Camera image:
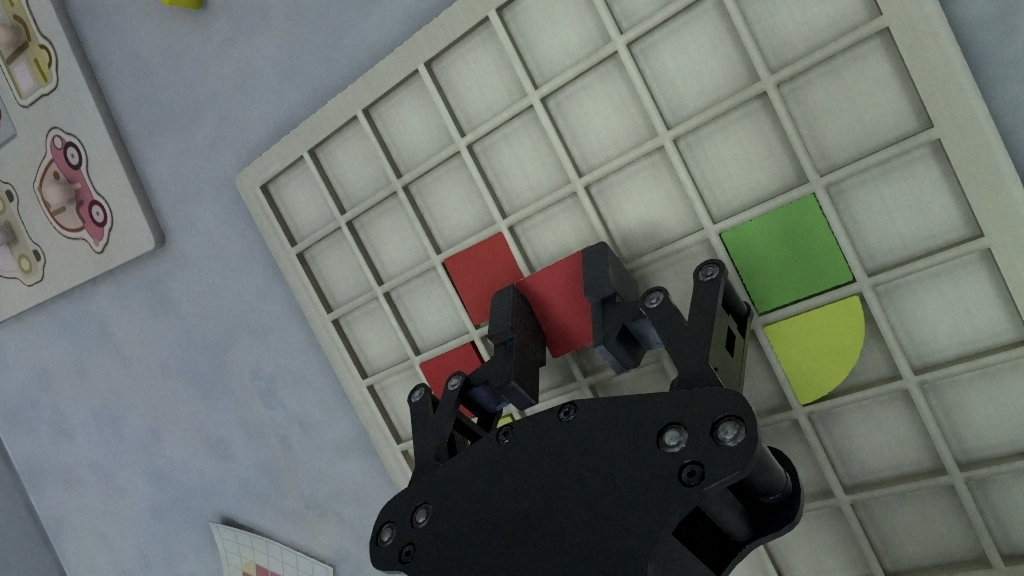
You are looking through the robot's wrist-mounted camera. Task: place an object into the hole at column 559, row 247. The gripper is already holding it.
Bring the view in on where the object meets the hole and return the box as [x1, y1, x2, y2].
[380, 140, 710, 470]
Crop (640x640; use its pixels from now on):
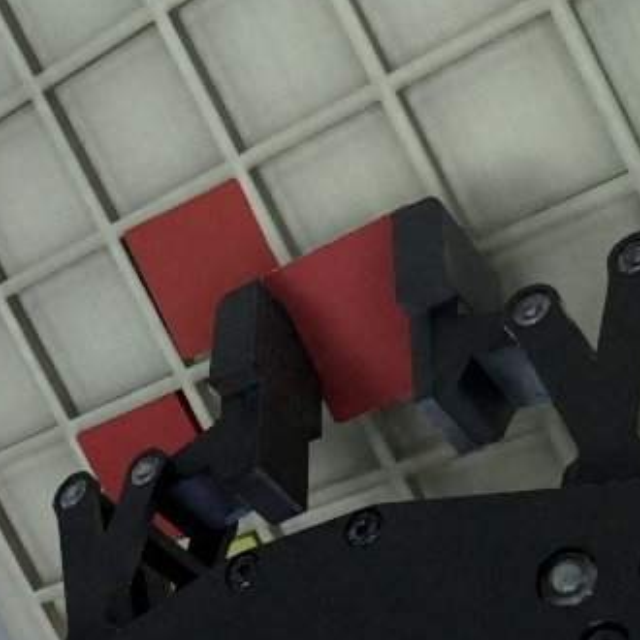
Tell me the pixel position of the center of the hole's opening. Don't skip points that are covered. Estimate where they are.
(348,208)
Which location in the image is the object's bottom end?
(375,313)
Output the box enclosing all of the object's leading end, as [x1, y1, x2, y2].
[268, 201, 489, 418]
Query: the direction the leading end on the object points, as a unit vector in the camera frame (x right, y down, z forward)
[0.37, -0.22, 0.91]
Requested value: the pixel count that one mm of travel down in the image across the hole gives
6.0
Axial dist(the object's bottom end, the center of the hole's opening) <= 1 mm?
No
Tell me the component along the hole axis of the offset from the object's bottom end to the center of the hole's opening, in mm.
15
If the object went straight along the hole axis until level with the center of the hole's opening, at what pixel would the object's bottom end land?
(404,287)
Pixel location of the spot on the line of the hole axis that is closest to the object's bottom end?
(315,229)
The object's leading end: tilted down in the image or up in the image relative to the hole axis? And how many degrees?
3.2 degrees down
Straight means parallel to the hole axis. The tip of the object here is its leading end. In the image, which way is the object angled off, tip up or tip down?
Tip down
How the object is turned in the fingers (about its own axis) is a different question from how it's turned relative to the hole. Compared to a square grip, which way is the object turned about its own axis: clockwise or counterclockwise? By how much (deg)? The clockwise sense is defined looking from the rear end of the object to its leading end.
0.9 degrees counterclockwise
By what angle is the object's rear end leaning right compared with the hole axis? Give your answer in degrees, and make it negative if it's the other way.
2.3
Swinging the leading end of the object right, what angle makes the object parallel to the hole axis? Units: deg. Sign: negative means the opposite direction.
2.3
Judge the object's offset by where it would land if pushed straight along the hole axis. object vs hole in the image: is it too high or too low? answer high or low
low
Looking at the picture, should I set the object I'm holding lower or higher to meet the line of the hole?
higher
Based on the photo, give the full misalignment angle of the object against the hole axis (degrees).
4.0
